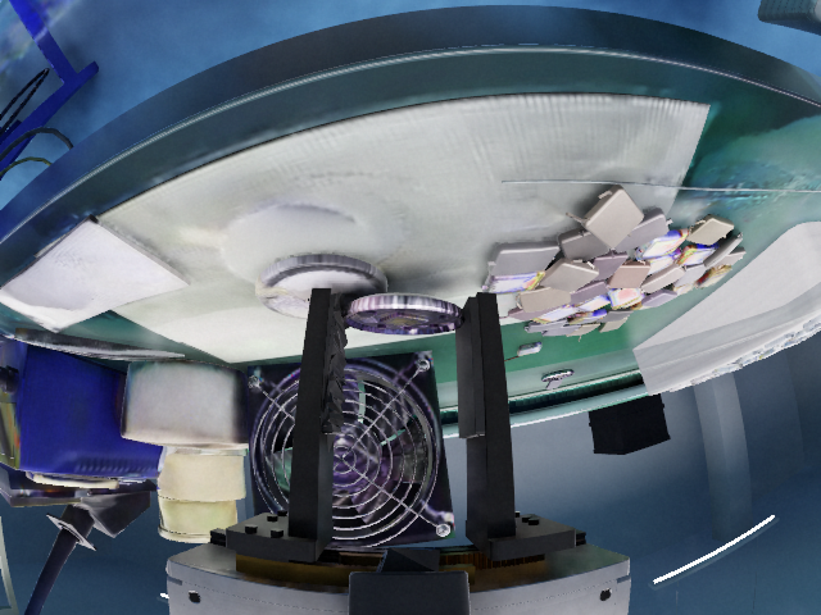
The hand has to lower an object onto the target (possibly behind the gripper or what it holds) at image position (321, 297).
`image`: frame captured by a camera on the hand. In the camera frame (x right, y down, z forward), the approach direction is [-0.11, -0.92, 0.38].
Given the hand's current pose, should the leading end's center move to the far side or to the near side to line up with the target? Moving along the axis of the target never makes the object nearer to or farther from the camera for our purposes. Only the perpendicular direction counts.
Far side

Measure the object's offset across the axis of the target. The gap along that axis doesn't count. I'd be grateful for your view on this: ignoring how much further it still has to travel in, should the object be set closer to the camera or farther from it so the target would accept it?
farther

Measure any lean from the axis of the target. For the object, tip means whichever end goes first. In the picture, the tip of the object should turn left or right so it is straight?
left

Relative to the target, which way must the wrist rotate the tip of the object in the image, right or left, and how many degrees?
Left, 6.9 degrees

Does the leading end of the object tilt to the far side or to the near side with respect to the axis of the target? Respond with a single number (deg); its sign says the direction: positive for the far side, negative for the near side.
-7.9

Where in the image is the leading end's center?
[403, 306]

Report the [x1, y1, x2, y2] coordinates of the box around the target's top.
[255, 264, 387, 321]

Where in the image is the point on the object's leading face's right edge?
[456, 309]

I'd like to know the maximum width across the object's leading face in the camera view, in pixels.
110 px

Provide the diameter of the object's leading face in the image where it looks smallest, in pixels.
30 px

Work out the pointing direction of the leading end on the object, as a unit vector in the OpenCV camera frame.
[0.02, -0.96, 0.26]

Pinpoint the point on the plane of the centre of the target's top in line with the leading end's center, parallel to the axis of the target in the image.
[401, 287]
